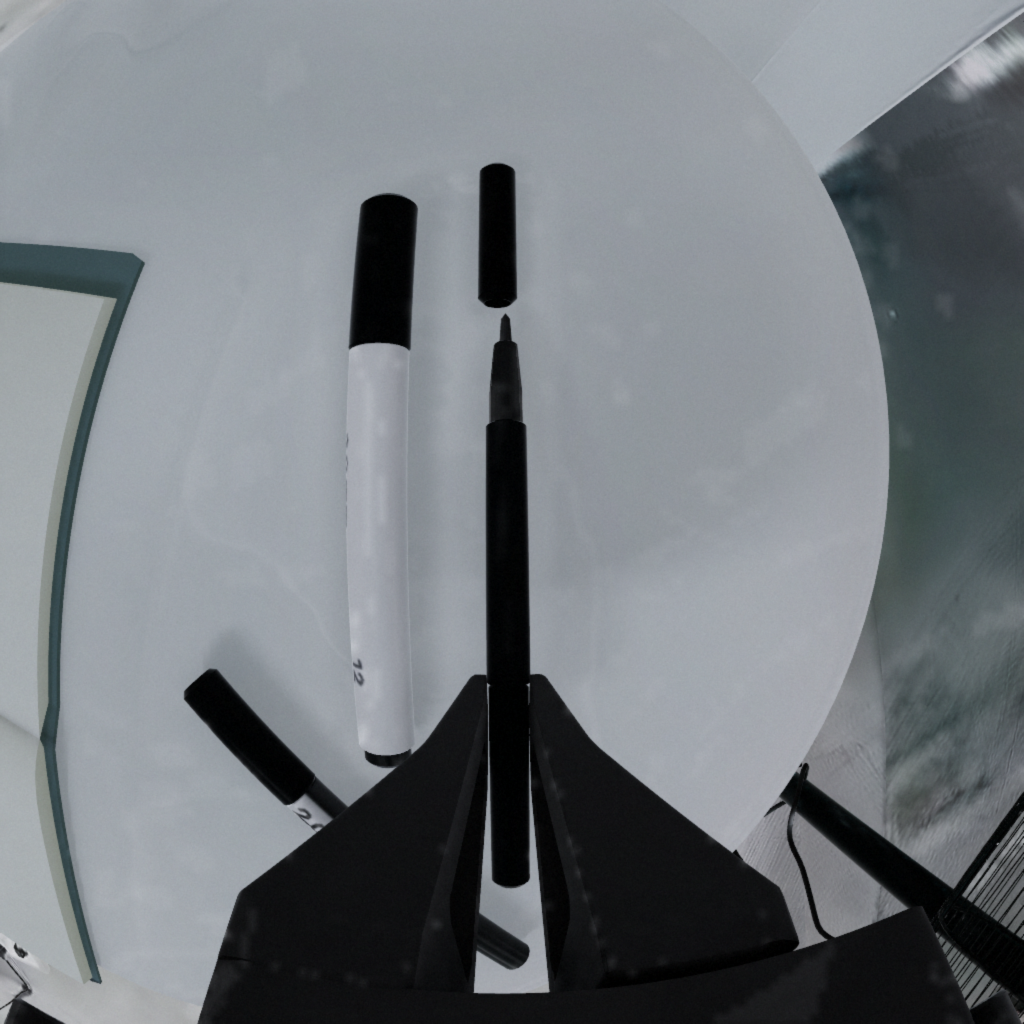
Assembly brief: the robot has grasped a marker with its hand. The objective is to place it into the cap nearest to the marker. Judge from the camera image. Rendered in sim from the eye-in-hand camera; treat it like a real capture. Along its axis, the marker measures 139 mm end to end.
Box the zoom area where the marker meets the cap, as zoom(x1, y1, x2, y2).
zoom(410, 280, 570, 440)
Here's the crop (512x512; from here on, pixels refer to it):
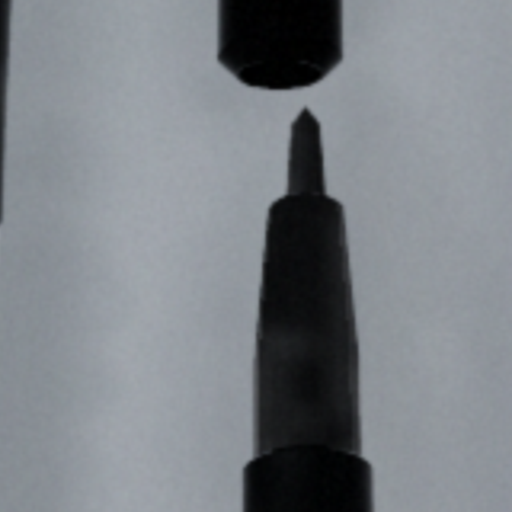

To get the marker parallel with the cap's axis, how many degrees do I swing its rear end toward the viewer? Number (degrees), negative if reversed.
-14

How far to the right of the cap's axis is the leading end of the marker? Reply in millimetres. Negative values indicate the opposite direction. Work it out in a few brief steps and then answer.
Leading end at [305, 105], cap at [280, 74]
Gap along the axis ≈ 3.0 mm
Pushed straight in, it lands at [305, 72]
Its miss has a component of 25.0 px to the right
Scale that way ≈ 12.39 px/mm
Offset = 25.0 / 12.39 = 2.0 mm
=> 2.0

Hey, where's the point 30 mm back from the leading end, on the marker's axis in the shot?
[307, 448]

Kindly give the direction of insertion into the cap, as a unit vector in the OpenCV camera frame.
[-0.01, -1.00, -0.04]

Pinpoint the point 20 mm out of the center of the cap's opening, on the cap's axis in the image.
[281, 310]

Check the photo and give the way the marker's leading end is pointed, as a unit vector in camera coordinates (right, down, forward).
[-0.01, -0.98, 0.20]

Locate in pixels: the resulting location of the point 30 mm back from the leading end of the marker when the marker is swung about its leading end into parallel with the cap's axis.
[308, 471]
